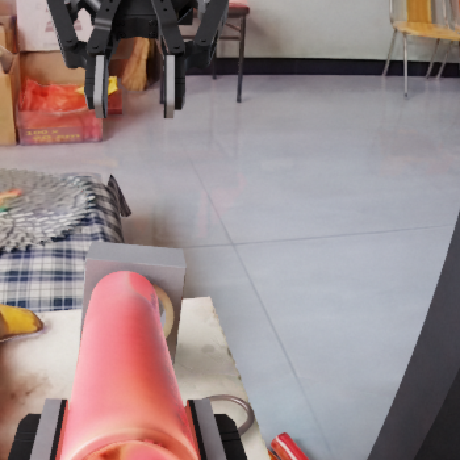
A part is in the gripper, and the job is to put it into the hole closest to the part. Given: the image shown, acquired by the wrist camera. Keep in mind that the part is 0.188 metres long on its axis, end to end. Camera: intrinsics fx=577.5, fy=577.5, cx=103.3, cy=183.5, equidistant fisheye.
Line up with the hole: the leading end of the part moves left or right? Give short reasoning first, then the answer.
Leading end at (124, 302), hole at (130, 316)
Gap along the axis ≈ 4.4 mm
Pushed straight in, it lands at (124, 299)
Its miss has a component of 7.9 px left
Scale that way ≈ 1.77 px/mm
Offset = 7.9 / 1.77 = 4.5 mm
Answer: right
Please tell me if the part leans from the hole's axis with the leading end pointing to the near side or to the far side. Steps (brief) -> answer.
Leading end at (124, 302)
50 mm back along its center line: (125, 328)
If it were straight, that would be at (120, 339)
The difference has a component of 10.5 px to the near side
At about 1.92 px/mm, that's 10.5 / 1.92 = 5.5 mm
Its back end leans asin(5.5 / 50) = 6° that way, so its leading end points to the far side
Answer: far side
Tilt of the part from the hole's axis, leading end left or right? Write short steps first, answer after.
Leading end at (124, 302)
50 mm back along its center line: (125, 328)
If it were straight, that would be at (120, 339)
The difference has a component of 4.9 px right
At about 2.12 px/mm, that's 4.9 / 2.12 = 2.3 mm
Its back end leans asin(2.3 / 50) = 3° that way, so its leading end points left
Answer: left
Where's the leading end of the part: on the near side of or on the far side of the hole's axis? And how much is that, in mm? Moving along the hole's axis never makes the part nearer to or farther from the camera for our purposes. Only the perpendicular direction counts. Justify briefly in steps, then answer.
Leading end at (124, 302), hole at (130, 316)
Gap along the axis ≈ 4.4 mm
Pushed straight in, it lands at (124, 299)
Its miss has a component of 16.0 px to the near side
Scale that way ≈ 1.64 px/mm
Offset = 16.0 / 1.64 = 9.8 mm
Answer: near side, 9.8 mm
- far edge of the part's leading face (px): (121, 334)
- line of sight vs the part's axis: 15 degrees
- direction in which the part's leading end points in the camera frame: [0.02, -0.05, 1.00]
